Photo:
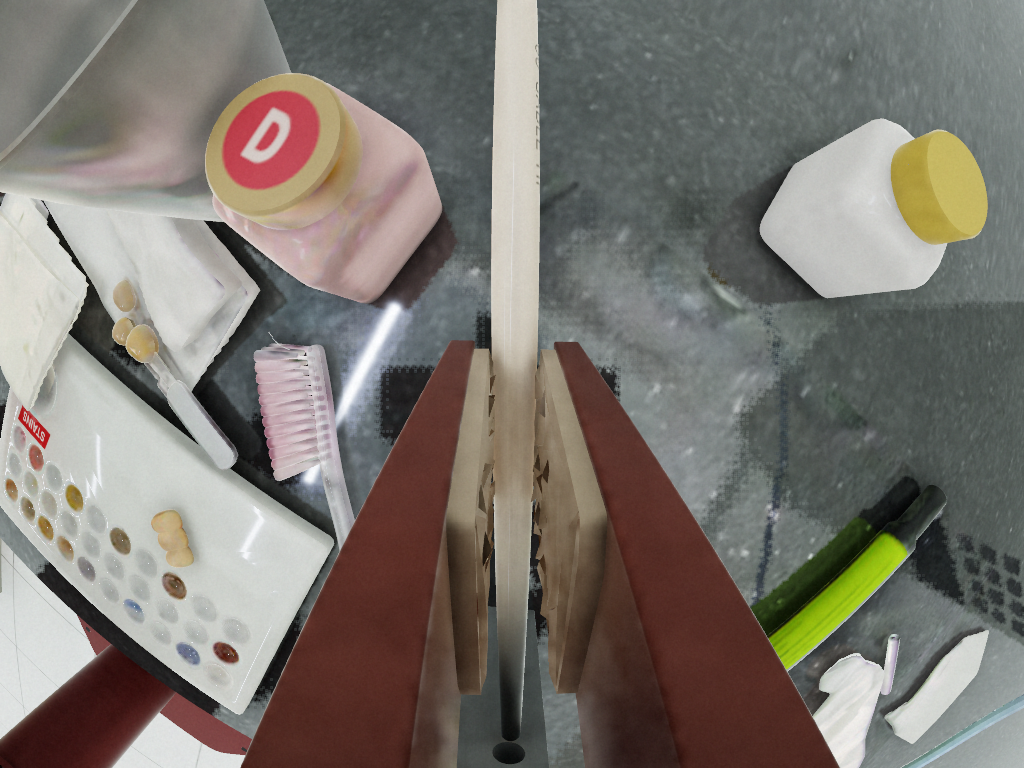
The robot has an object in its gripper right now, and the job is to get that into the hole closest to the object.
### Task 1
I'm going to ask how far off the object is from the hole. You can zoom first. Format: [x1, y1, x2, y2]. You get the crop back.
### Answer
[400, 598, 570, 768]
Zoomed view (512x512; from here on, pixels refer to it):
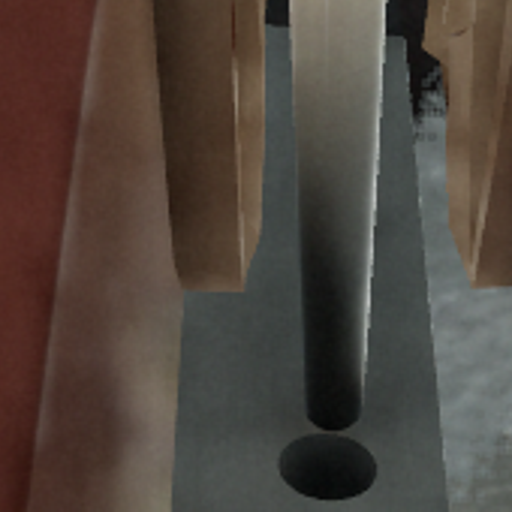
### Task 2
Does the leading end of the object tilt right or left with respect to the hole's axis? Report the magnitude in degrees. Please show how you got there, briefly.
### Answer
Leading end at (333, 419)
30 mm back along its center line: (336, 136)
If it were straight, that would be at (381, 94)
The difference has a component of 38.0 px left
At about 16.38 px/mm, that's 38.0 / 16.38 = 2.3 mm
Its back end leans asin(2.3 / 30) = 4° that way, so its leading end points right
Answer: right, 4 degrees
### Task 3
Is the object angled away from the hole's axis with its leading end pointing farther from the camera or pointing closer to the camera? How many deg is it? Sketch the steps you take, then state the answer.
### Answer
If it were straight, the object would be seen about 45° from end-on
It's seen about 36° from end-on
Its back end leans 45 - 36 = 9° closer to the camera, so its leading end points farther from the camera
Answer: farther, 9 degrees
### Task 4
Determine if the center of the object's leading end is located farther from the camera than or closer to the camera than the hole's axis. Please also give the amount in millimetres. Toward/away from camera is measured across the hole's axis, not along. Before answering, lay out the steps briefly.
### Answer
Leading end at (333, 419), hole at (327, 466)
Gap along the axis ≈ 0.3 mm
Pushed straight in, it lands at (332, 422)
Its miss has a component of 44.0 px farther from the camera
Scale that way ≈ 9.4 px/mm
Offset = 44.0 / 9.4 = 4.7 mm
Answer: farther, 4.7 mm
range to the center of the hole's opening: 11.3 cm
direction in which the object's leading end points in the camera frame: [-0.01, 0.97, 0.23]
